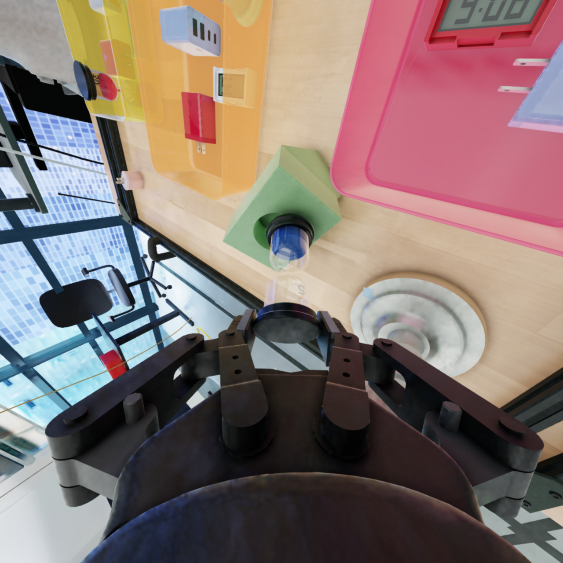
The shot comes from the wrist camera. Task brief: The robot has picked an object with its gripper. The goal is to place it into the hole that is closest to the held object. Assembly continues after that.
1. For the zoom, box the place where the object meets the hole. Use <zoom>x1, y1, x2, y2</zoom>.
<zoom>220, 160, 410, 350</zoom>
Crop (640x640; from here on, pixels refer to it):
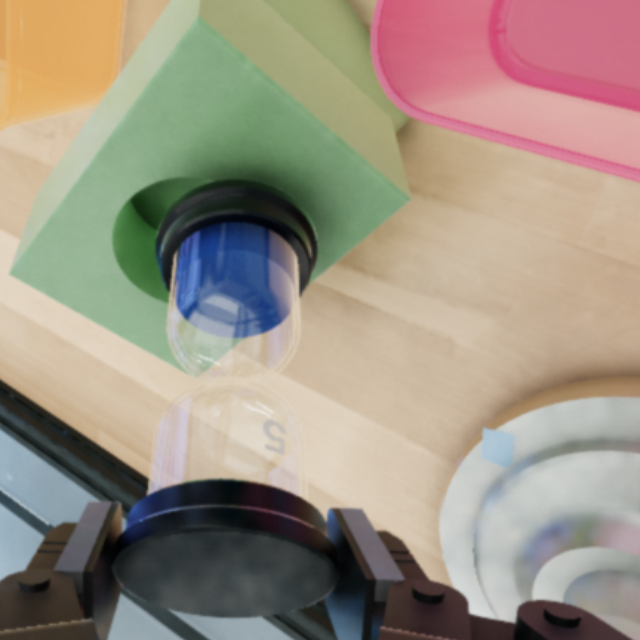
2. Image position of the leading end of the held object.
x=236, y=245
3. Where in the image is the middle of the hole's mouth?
x=190, y=247
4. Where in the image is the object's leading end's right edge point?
x=315, y=250
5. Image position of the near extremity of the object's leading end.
x=242, y=177
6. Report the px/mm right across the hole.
3.3
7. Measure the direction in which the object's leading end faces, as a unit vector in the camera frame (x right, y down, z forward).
[0.05, -0.81, 0.59]
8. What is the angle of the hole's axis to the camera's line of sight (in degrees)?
37°
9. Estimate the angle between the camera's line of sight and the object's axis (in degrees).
40°
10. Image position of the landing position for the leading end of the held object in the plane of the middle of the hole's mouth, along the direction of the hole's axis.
x=236, y=227
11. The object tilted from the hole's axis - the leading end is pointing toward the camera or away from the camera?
Toward
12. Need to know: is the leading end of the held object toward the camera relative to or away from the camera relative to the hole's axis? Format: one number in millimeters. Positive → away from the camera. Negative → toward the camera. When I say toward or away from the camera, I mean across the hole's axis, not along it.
-8.2
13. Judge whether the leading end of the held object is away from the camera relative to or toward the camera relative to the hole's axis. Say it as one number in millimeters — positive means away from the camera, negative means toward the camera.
-8.2
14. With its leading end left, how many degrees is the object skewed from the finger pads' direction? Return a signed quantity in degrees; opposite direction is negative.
-2
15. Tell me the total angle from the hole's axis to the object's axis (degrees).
4°
